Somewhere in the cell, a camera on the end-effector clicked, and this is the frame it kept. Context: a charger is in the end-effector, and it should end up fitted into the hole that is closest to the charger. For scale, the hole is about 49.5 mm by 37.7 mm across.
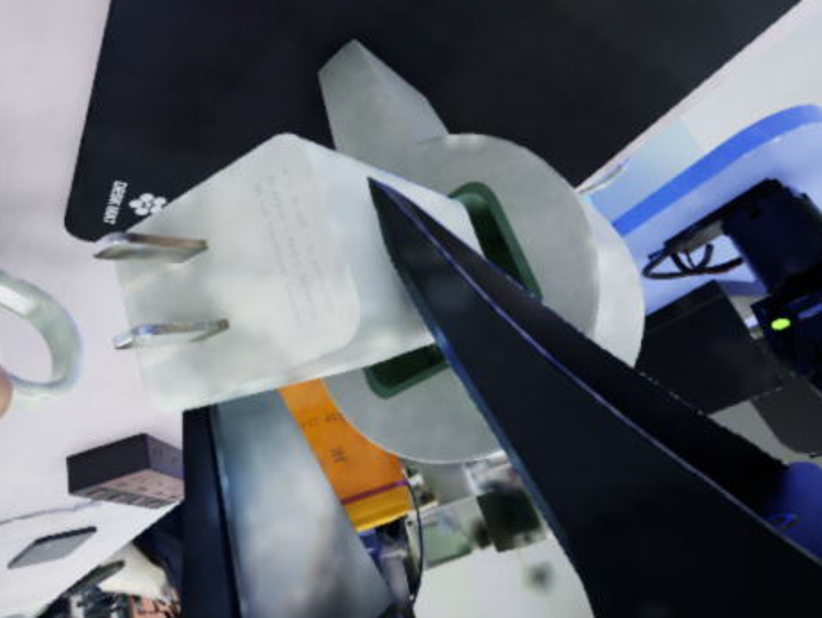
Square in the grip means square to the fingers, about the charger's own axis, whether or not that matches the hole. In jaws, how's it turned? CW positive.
+10°
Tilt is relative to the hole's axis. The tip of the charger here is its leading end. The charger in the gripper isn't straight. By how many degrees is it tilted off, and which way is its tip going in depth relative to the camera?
11°, tip away from the camera
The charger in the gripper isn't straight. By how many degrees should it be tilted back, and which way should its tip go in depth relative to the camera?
11°, tip toward the camera
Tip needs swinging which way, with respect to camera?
Toward the camera.
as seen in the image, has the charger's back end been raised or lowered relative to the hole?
it's been lowered.
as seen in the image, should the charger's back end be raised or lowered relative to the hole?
it should be raised.
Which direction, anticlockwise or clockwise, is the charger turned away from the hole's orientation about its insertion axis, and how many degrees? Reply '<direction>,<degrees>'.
clockwise,7
